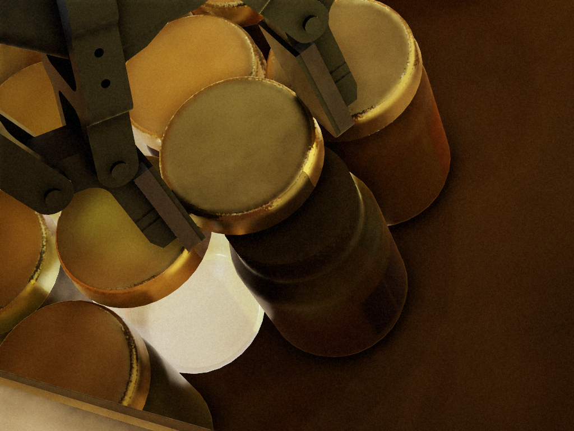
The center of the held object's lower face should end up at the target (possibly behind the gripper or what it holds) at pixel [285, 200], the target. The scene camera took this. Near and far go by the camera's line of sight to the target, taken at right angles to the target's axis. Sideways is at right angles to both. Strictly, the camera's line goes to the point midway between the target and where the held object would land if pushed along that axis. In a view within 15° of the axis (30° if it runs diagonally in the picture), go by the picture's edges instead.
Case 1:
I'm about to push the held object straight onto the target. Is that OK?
No. Swing the held object's back end 3 degrees away from the viewer, pivoting on its lower end. Shift the held object 5 mm to the right and 17 mm toward the viewer. Then guide it straight on.
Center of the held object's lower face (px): (244, 160)
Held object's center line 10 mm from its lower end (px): (235, 145)
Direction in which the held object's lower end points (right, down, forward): [0.22, 0.42, 0.88]
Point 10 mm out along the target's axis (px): (276, 185)

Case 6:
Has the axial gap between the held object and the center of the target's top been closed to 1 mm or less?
No
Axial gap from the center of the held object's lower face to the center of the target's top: 6 mm
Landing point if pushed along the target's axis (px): (249, 169)
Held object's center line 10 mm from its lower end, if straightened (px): (234, 144)
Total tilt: 4 degrees
